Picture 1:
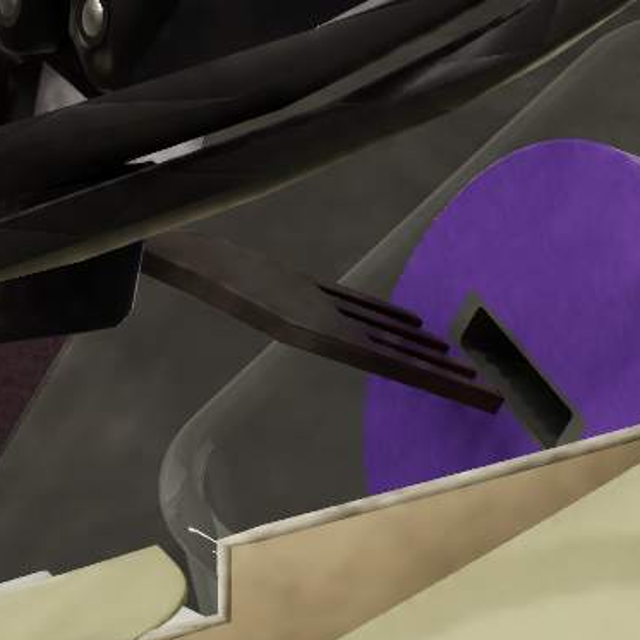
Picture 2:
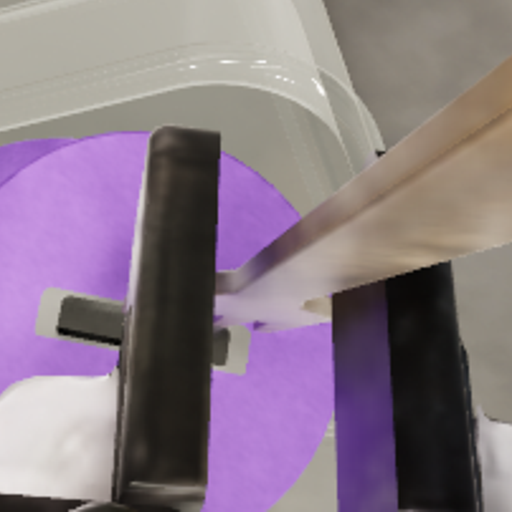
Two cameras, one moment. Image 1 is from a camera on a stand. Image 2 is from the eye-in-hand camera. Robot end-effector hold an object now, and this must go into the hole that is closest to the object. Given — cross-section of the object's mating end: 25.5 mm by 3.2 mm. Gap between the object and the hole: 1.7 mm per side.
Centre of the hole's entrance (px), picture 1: [514, 377]
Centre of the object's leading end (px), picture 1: [454, 362]
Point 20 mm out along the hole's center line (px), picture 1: [405, 346]
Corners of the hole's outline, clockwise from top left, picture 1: [480, 304], [574, 414], [550, 452], [457, 342]
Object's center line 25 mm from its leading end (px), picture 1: [330, 319]
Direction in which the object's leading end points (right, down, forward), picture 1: [0.72, 0.17, 0.67]
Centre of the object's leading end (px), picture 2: [197, 314]
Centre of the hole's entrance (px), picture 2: [144, 330]
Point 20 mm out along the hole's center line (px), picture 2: [168, 315]
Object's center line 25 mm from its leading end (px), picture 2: [220, 304]
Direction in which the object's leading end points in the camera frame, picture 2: [-0.10, 0.28, 0.96]
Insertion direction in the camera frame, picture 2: [-0.19, 0.34, 0.92]
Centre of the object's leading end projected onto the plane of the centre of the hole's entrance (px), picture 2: [191, 317]
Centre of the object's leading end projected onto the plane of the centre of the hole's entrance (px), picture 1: [478, 369]

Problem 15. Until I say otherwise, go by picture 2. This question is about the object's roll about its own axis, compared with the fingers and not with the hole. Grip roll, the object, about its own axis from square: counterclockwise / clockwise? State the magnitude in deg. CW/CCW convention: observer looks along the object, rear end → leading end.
1° clockwise

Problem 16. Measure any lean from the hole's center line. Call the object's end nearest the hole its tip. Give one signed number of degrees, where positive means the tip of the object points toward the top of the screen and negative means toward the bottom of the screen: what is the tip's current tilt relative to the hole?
4

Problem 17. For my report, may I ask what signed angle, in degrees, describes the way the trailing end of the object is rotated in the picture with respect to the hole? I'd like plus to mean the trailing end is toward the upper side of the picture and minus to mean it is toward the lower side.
-4°

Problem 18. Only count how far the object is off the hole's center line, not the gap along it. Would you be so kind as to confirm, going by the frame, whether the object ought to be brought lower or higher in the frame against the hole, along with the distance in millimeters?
Lower, 2 mm

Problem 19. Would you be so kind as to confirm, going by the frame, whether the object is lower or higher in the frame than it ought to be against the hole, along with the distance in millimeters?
Higher, 2 mm

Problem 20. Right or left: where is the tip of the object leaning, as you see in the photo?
right

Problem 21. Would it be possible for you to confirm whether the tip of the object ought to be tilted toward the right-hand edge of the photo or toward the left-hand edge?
It ought to be tilted toward the left-hand edge.

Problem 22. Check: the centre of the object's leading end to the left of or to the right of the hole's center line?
Right

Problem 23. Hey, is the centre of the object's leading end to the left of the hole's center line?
No
